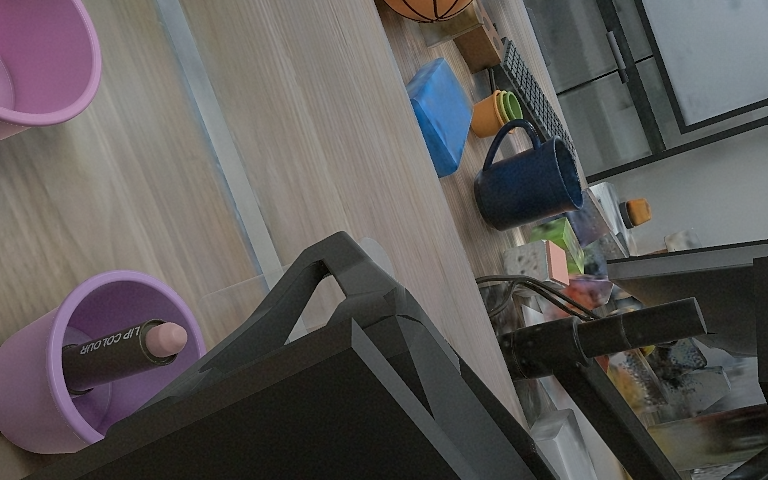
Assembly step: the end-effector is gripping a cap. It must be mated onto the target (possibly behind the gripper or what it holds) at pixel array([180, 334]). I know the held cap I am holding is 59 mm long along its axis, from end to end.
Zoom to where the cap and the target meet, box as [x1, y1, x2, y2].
[150, 260, 270, 380]
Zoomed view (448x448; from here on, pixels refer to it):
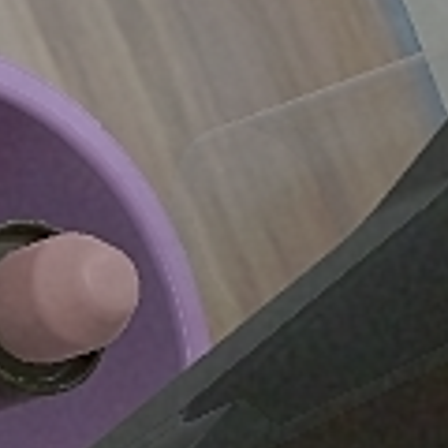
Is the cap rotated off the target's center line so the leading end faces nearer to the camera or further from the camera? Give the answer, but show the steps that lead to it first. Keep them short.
If it were straight, the cap would be seen about 46° from end-on
It's seen about 49° from end-on
Its back end leans 49 - 46 = 3° further from the camera, so its leading end points nearer to the camera
Final answer: nearer
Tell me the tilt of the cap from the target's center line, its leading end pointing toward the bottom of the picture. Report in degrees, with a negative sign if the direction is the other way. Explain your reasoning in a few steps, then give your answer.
Leading end at [258, 237]
10 mm back along its center line: [349, 208]
If it were straight, that would be at [346, 210]
The difference has a component of 1.3 px toward the top of the picture
At about 12.29 px/mm, that's 1.3 / 12.29 = 0.1 mm
Its back end leans asin(0.1 / 10) = 1° that way, so its leading end points toward the bottom of the picture
Final answer: 1
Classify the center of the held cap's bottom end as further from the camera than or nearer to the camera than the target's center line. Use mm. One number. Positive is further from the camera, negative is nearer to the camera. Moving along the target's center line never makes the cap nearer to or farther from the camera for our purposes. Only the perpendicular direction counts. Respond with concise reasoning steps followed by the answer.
Leading end at [258, 237], target at [115, 279]
Gap along the axis ≈ 12.5 mm
Pushed straight on, it lands at [154, 270]
Its miss has a component of 40.1 px further from the camera
Scale that way ≈ 8.95 px/mm
Offset = 40.1 / 8.95 = 4.5 mm
Final answer: 4.5
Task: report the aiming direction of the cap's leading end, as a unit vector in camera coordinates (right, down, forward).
[-0.84, 0.30, 0.45]
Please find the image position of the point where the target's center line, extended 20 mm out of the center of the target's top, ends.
[285, 225]
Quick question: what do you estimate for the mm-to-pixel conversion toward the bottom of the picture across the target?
11.9
